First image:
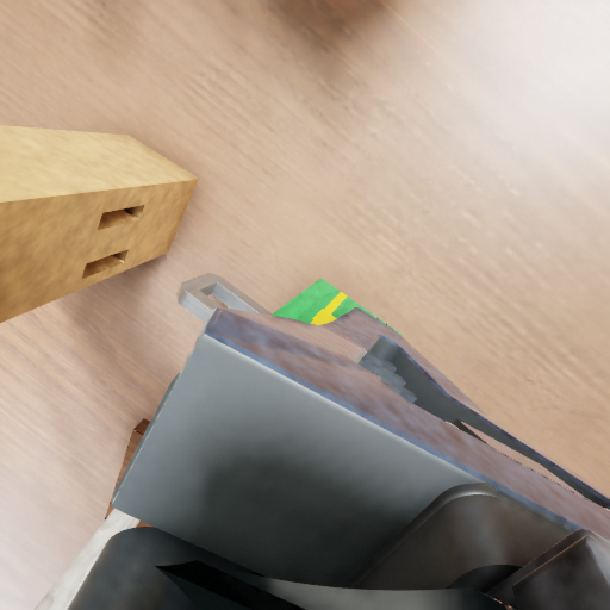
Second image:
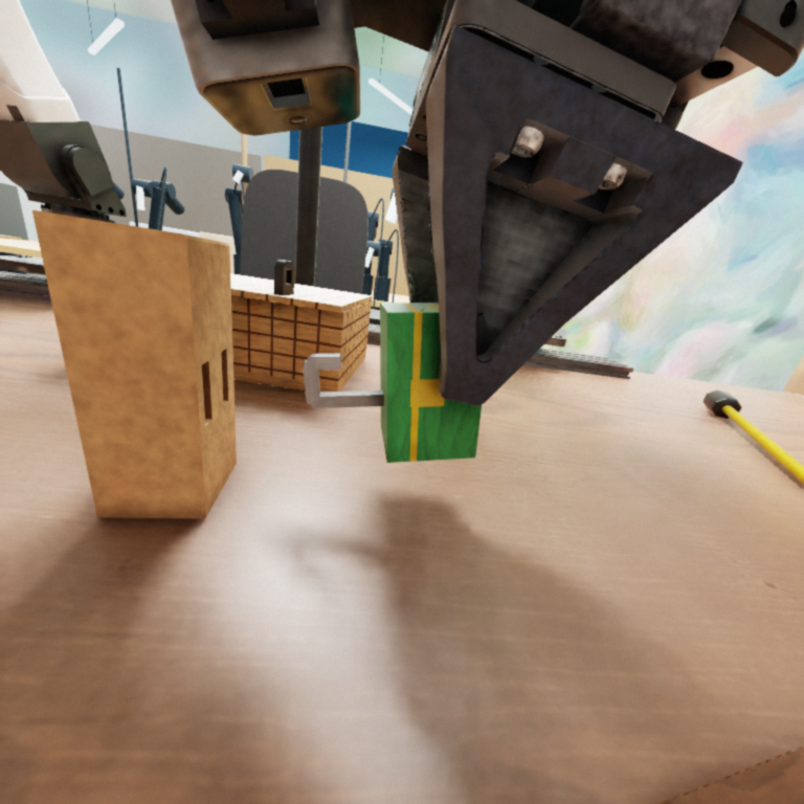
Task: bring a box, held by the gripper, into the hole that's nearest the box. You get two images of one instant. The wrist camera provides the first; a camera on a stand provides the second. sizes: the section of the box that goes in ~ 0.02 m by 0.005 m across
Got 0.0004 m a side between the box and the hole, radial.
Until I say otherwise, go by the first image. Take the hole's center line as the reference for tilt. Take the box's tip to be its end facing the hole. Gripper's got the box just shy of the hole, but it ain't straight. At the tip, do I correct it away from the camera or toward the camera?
Toward
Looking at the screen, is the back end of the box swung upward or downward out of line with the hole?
downward
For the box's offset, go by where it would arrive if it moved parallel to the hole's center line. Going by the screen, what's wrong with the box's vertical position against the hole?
It's low
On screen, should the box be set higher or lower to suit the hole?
higher
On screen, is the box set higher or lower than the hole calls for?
lower
